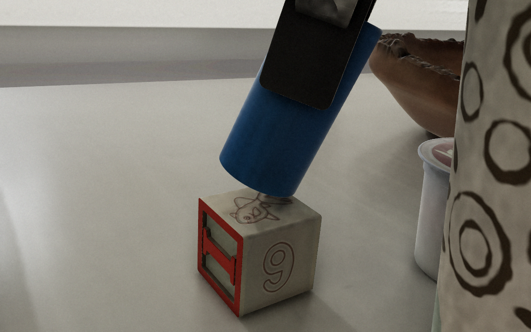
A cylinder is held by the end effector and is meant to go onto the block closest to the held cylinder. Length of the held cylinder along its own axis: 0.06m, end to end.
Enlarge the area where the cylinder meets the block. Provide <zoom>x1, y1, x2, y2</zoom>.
<zoom>160, 90, 350, 280</zoom>
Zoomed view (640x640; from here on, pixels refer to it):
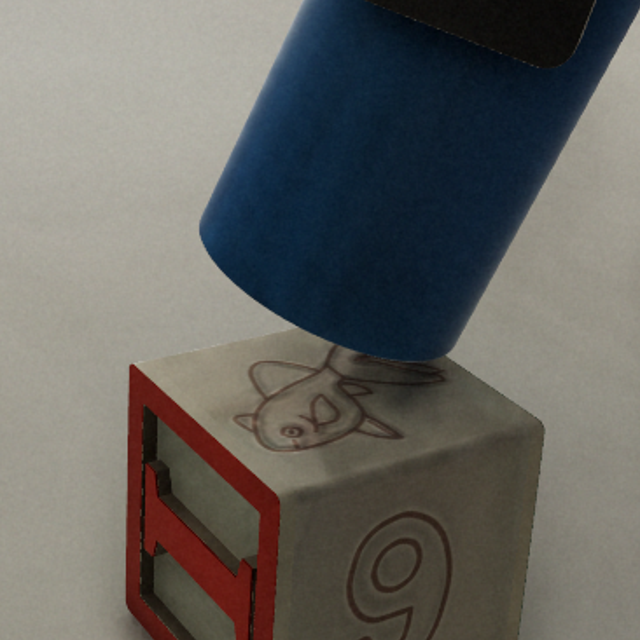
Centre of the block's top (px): (333,390)
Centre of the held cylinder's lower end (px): (327,282)
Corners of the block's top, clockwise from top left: (126,359), (374,306), (548,423), (280,497)
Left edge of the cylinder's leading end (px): (197,224)
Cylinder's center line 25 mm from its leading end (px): (437,69)
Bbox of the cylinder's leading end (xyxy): [196, 207, 453, 364]
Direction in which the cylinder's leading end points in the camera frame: [-0.43, 0.84, 0.34]
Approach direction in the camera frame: [-0.07, 0.92, 0.38]
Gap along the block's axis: 7.3 mm
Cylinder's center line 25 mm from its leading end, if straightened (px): (343,45)
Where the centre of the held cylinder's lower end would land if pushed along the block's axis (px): (323,346)
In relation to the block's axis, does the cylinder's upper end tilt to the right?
Yes
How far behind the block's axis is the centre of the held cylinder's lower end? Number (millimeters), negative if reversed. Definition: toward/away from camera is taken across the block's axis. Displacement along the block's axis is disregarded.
9.8
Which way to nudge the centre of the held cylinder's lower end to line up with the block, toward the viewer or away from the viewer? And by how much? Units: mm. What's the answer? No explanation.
Toward, 9.8 mm
